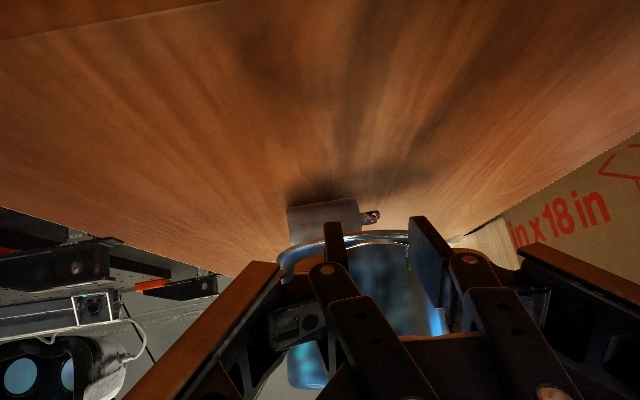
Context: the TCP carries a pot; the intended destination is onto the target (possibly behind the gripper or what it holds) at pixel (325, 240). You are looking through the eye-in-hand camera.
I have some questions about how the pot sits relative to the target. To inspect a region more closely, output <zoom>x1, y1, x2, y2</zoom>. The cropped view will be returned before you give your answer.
<zoom>240, 130, 480, 370</zoom>
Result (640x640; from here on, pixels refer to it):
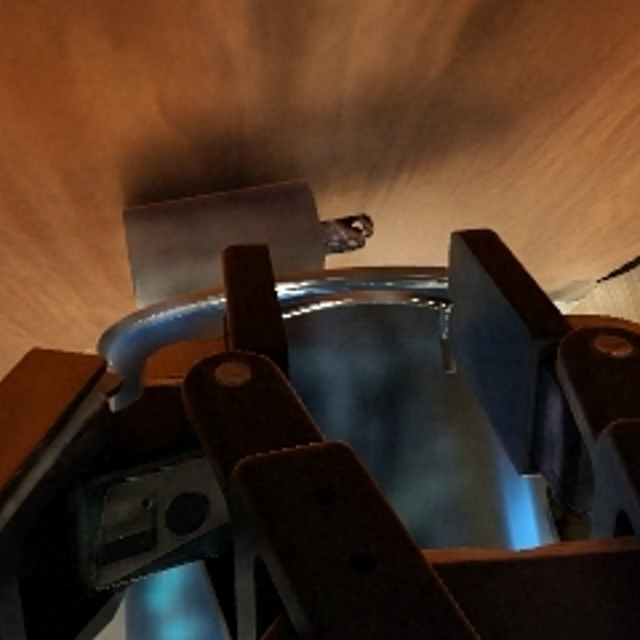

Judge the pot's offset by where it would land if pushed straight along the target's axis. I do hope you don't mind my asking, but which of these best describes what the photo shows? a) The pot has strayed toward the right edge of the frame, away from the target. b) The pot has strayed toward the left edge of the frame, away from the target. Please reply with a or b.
a

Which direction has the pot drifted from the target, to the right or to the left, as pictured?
It has drifted to the right.

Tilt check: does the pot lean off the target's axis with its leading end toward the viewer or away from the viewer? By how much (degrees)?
away, 6°

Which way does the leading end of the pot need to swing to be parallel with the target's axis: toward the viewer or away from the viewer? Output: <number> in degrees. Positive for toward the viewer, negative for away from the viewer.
6

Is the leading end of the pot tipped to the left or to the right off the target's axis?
right

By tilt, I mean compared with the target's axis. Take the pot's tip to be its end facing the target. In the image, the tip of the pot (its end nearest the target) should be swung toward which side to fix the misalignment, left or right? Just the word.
left

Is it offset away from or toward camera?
Toward

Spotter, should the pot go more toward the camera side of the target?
No
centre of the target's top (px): [229, 294]
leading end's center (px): [314, 330]
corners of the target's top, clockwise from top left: [133, 300], [328, 266], [313, 289], [139, 320]
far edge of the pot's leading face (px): [314, 372]
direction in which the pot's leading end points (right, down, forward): [-0.08, -0.93, 0.37]
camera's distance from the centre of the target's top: 26.5 cm
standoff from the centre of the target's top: 16.6 mm
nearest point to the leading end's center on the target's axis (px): [241, 359]
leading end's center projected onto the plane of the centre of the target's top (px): [299, 258]
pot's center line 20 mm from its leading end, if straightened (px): [333, 420]
